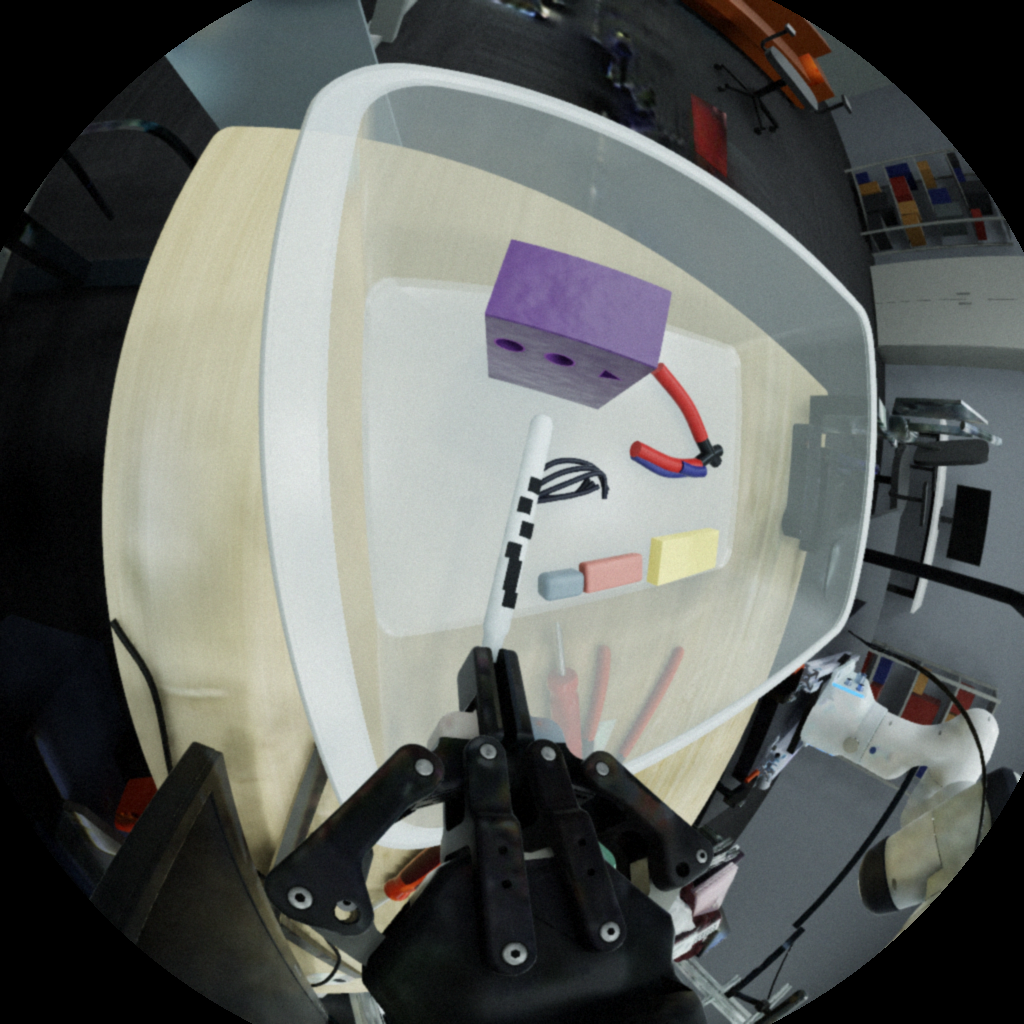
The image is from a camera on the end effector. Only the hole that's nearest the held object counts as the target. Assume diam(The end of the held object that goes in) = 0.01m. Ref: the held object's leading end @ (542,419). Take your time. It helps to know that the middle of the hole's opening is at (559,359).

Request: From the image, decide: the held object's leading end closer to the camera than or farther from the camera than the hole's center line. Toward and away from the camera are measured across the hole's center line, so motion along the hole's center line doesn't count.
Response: closer
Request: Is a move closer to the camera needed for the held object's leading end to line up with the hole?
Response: no
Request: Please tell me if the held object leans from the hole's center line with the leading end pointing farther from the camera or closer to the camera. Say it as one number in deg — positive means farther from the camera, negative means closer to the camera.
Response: 18
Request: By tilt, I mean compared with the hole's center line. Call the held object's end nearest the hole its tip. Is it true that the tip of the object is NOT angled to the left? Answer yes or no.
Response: no
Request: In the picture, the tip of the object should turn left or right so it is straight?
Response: right
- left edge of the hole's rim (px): (545,355)
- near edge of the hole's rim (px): (561,355)
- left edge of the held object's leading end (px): (532,416)
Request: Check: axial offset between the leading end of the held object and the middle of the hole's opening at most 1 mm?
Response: no
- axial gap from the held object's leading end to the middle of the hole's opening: 29 mm
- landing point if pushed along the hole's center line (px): (559,358)
